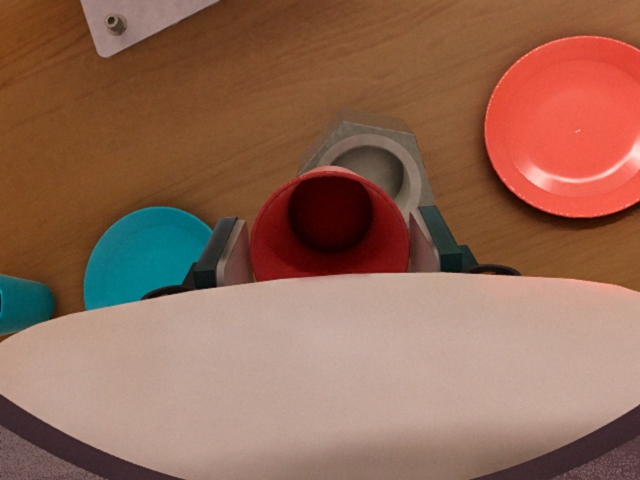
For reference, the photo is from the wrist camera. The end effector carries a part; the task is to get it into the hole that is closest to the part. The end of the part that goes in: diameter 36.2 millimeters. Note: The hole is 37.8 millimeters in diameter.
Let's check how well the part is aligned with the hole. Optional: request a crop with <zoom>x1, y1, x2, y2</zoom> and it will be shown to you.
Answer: <zoom>170, 10, 430, 270</zoom>
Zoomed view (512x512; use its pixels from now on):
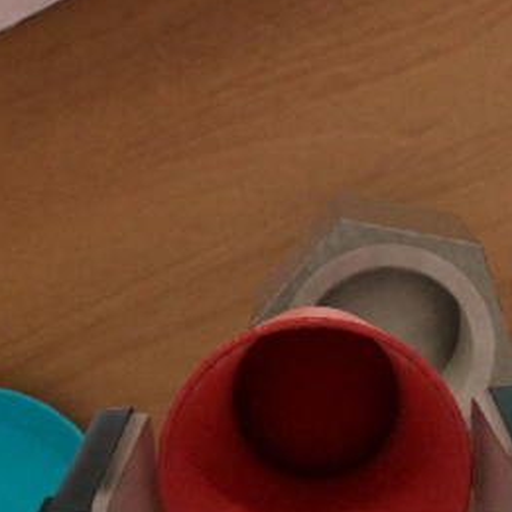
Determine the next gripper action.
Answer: Swing the part's tail end 5° down in the image, pivoting on its leading end. Move the part 15 mm right and 6 mm down in the image. Then slide it straight in.
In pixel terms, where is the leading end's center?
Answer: [315, 395]
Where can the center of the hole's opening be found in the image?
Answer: [386, 352]
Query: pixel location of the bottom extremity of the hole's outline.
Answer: [384, 434]
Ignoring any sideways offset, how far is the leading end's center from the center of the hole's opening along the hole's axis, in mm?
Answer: Hard to tell when looking along the axis: about 49 to 77 mm. A side view would settle it.
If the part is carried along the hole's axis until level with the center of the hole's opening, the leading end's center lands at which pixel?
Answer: [316, 326]
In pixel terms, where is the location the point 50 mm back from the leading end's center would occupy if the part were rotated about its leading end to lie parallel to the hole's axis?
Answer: [313, 498]
